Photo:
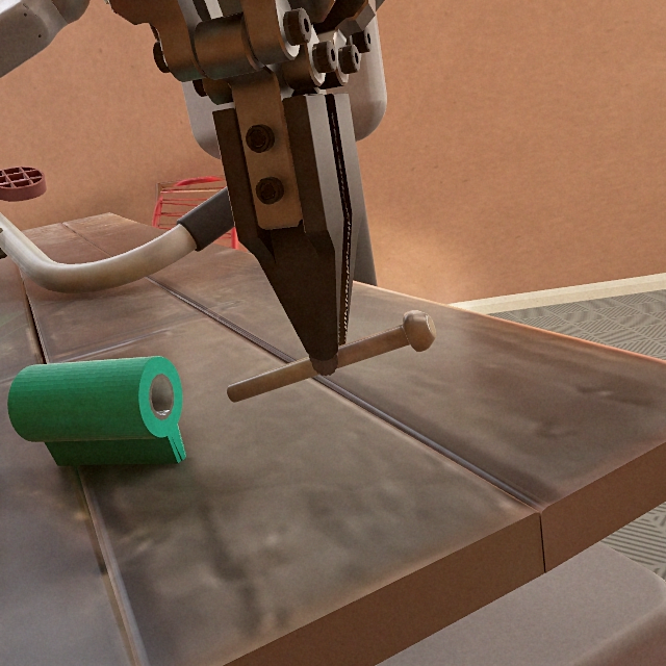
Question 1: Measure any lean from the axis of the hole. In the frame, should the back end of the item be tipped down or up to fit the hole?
down
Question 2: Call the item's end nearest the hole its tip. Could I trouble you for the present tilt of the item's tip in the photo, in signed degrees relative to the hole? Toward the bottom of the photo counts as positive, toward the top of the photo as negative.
+13°
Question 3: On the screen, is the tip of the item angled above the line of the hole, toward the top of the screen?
No
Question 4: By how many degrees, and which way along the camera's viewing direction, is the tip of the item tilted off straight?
7° away from the camera
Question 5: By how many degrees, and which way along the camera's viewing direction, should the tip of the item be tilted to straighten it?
7° toward the camera
